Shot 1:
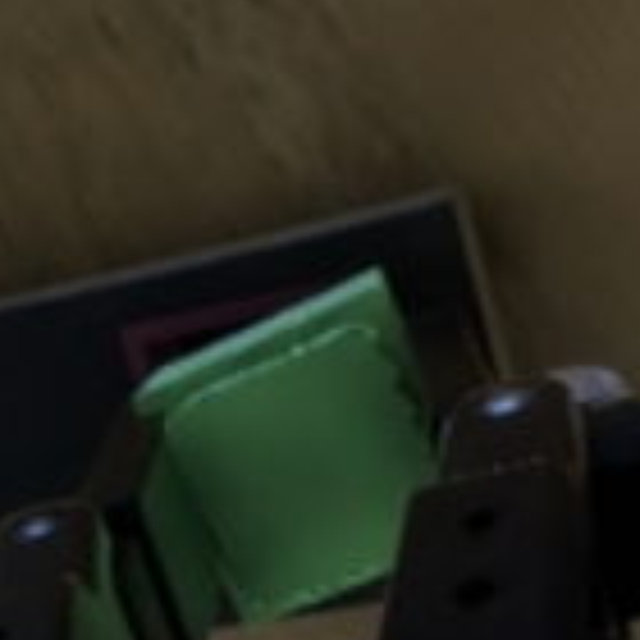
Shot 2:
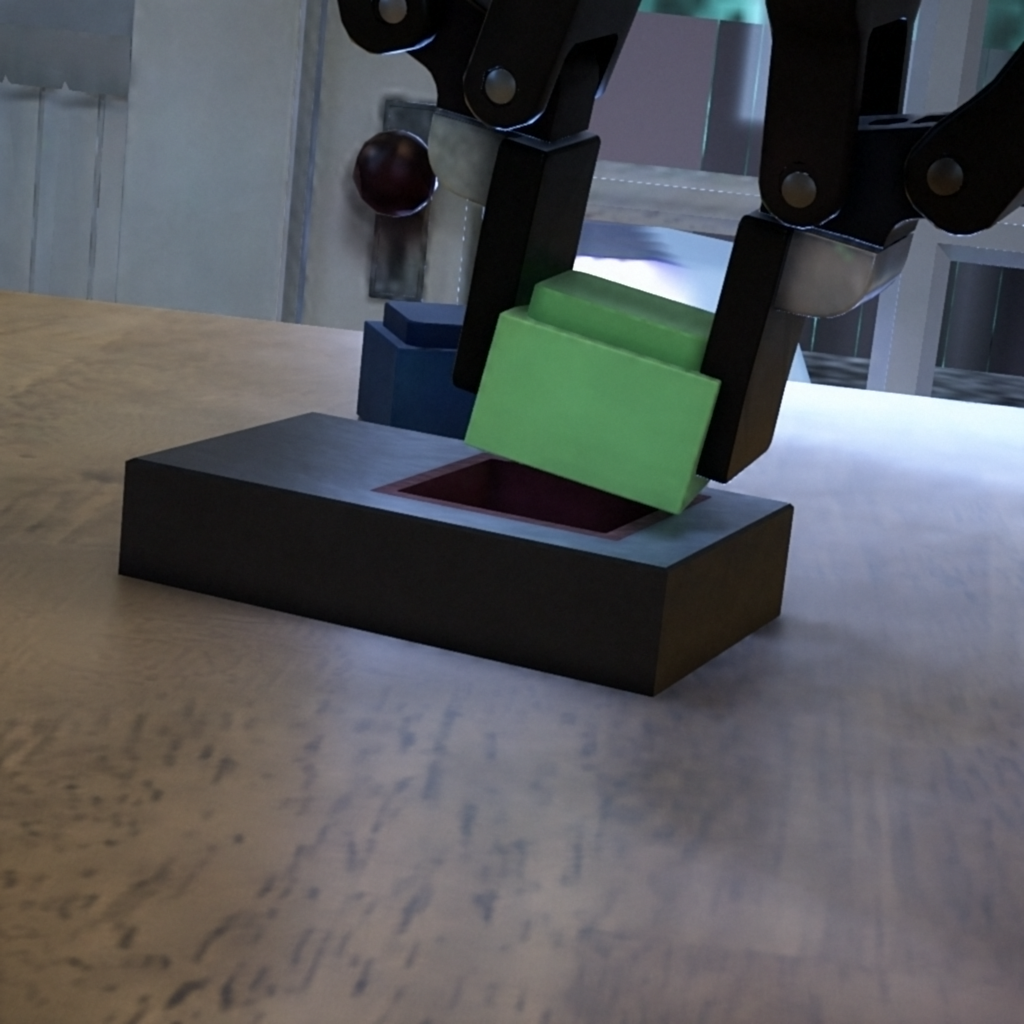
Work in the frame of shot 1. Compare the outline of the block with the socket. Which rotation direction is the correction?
Clockwise

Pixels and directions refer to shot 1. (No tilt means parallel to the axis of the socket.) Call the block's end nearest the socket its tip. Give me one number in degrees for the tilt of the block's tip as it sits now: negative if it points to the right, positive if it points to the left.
+8.4°

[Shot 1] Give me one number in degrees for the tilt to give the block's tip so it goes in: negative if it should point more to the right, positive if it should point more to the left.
-8.4°

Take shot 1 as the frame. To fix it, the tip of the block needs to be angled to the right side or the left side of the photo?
It needs to be angled to the right side.

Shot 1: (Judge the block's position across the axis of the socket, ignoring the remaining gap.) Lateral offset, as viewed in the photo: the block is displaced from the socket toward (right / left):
Right

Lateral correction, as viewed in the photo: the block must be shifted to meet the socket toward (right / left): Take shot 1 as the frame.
Left

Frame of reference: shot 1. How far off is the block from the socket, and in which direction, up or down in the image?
2.7 mm up

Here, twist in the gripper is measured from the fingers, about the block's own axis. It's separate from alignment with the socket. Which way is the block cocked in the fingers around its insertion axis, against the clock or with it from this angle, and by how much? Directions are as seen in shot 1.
Against the clock, 8.8°

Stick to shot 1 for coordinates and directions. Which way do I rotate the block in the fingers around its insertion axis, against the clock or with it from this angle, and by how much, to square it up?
With the clock, 8.8°

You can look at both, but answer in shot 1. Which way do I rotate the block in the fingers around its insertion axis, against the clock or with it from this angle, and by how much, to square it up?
With the clock, 8.8°

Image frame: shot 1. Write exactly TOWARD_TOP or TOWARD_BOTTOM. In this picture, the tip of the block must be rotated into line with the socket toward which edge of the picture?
TOWARD_TOP

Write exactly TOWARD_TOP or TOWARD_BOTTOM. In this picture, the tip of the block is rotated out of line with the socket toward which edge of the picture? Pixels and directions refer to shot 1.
TOWARD_BOTTOM
